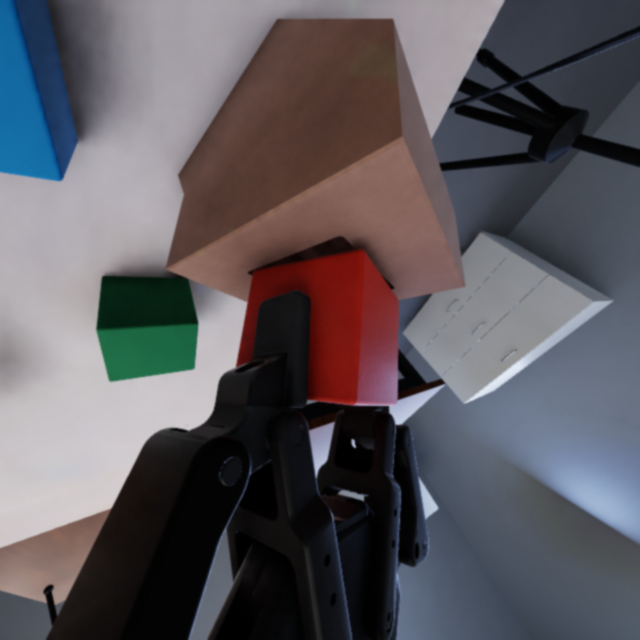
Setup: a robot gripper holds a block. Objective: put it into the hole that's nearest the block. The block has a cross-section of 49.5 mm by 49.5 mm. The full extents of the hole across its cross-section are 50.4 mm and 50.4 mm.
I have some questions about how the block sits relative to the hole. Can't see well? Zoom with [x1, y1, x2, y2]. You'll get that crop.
[160, 120, 430, 390]
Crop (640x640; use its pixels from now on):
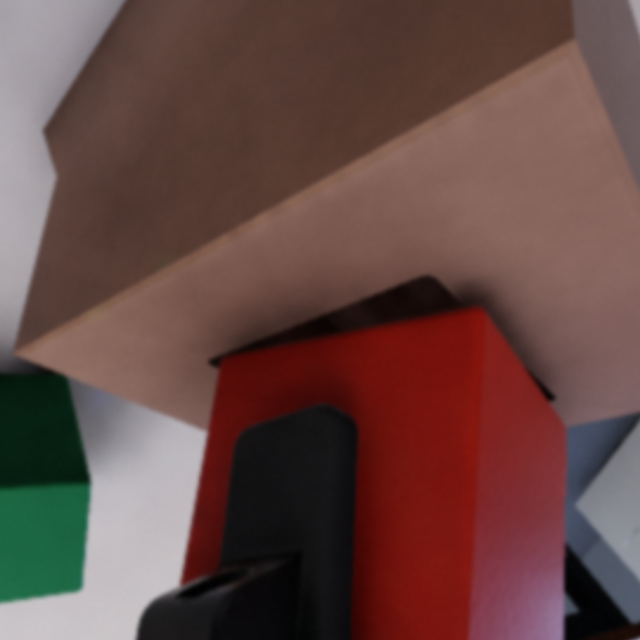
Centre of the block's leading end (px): (405, 391)
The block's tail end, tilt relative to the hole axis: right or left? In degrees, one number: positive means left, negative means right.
3
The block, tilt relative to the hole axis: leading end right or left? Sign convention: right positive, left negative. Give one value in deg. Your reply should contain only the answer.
3
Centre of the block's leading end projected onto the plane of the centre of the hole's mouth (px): (405, 373)
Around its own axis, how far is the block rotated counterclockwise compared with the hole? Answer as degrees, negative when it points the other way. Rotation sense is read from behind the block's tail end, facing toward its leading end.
-7
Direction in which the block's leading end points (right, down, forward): [0.10, -0.96, 0.27]
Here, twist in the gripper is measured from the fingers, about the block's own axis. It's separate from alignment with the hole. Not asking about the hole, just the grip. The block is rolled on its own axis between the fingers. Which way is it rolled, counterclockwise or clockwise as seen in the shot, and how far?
Clockwise, 8°
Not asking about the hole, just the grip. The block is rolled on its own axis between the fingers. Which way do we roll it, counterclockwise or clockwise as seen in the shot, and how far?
Counterclockwise, 8°
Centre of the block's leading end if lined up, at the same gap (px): (387, 399)
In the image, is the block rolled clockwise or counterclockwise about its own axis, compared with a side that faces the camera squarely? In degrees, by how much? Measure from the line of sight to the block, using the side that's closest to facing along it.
29 degrees counterclockwise
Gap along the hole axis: 4 mm
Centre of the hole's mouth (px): (388, 381)
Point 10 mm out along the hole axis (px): (386, 428)
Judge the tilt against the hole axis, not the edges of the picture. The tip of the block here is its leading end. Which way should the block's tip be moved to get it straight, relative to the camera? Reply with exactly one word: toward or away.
away
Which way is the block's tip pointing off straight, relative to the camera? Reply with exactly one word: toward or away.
toward
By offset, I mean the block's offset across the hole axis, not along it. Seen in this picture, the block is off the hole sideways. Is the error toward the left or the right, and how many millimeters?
Toward the right, 3 mm
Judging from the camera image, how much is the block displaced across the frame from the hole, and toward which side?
3 mm toward the right
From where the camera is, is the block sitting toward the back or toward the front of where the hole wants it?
front
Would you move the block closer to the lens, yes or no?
No
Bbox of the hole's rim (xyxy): [203, 272, 558, 443]
